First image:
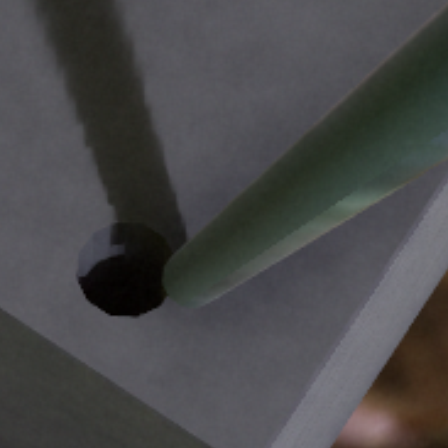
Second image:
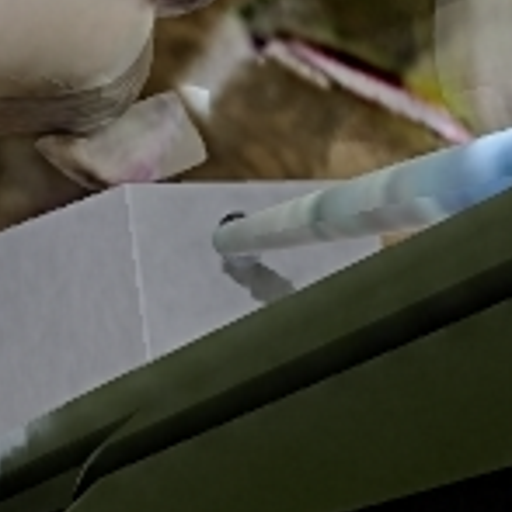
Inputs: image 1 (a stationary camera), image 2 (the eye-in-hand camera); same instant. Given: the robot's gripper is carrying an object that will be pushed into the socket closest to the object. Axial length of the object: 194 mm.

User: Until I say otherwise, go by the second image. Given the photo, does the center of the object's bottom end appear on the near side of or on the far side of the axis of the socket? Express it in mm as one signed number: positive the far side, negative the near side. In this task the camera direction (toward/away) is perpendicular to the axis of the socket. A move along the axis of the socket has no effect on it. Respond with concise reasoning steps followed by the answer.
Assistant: The second image: leading end at (228, 240), socket at (240, 240)
The first image: leading end at (189, 279), socket at (126, 269)
Let g be the gap along the axis, d the offset away from the second image's camera, and s the offset downward in the second image
s ≈ -0.3 mm
In the second image it looks -1.2 mm out along the axis: 0.61 g + 0.79 d = -1.2
In the first image it looks 3.8 mm across the axis (right is positive): -0.94 d + 0.34 s = 3.8
Solving: g = 3.4 mm, d = -4.2 mm
Final answer: -4.2
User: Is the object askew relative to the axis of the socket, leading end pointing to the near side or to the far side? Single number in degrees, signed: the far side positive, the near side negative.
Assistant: +17
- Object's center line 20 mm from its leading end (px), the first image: (309, 192)
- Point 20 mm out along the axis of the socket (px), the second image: (355, 201)
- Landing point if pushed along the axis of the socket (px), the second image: (209, 247)
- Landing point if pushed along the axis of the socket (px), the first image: (188, 297)
